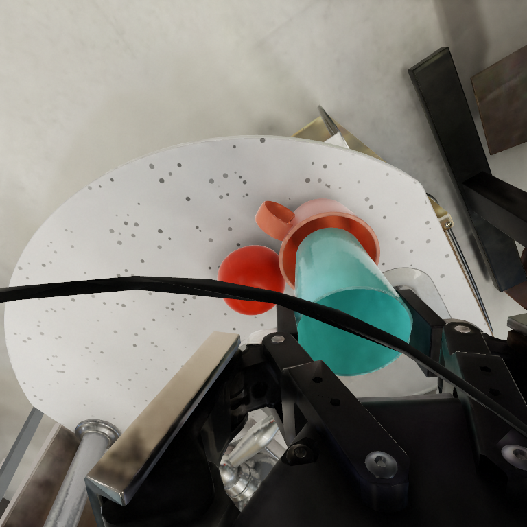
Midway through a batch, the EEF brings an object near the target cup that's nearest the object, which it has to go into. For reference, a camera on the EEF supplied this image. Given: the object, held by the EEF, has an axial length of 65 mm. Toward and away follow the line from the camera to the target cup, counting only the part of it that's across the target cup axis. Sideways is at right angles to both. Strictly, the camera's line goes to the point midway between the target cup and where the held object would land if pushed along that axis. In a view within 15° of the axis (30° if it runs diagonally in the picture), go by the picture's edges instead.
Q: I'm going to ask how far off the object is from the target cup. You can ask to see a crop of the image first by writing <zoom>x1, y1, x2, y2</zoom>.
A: <zoom>190, 160, 440, 410</zoom>
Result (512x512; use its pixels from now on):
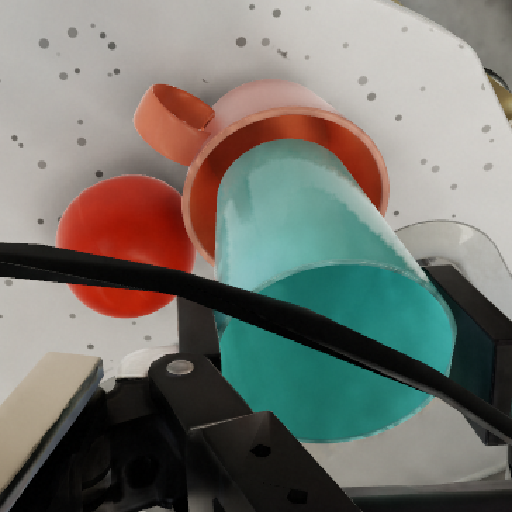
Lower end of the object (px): (283,197)
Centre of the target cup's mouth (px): (285,204)
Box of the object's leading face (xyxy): [216, 136, 351, 252]
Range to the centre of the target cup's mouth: 20.7 cm
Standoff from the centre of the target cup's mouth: 2 mm
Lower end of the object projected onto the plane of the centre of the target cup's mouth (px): (282,193)
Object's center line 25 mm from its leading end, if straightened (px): (299,246)
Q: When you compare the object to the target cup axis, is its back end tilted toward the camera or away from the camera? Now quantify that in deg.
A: 1° away
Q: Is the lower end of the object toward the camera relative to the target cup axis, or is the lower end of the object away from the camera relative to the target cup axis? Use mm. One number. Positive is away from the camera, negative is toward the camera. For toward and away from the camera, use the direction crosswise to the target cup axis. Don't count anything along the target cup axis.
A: -4
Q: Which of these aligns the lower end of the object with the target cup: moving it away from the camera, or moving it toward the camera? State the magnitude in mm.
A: 4 mm away
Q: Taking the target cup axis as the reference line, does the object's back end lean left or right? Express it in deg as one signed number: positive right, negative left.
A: -1
